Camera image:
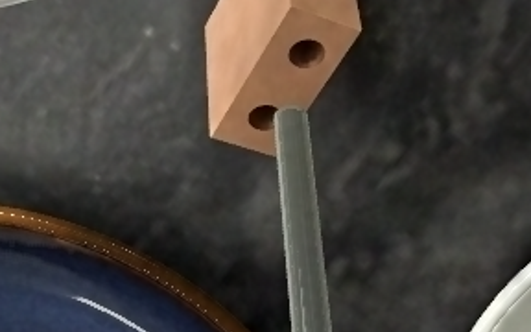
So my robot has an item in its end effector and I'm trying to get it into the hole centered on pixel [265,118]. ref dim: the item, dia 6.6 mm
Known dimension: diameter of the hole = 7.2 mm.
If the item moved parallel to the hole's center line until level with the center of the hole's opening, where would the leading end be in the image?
[287, 87]

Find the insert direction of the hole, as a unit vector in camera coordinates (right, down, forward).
[-0.07, -0.77, 0.63]

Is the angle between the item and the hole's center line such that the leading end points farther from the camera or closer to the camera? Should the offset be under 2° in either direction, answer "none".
none

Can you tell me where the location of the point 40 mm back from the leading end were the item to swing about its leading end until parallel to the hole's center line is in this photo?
[308, 278]

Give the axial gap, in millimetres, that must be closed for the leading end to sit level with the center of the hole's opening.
8.6 mm

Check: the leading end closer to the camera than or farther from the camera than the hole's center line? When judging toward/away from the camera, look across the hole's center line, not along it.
closer

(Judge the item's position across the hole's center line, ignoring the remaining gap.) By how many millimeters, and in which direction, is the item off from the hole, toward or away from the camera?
7.8 mm toward the camera

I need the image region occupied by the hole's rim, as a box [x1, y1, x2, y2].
[248, 105, 282, 130]

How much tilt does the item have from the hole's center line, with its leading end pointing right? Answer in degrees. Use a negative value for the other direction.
0

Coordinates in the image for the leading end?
[290, 117]

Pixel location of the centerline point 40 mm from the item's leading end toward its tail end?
[306, 279]
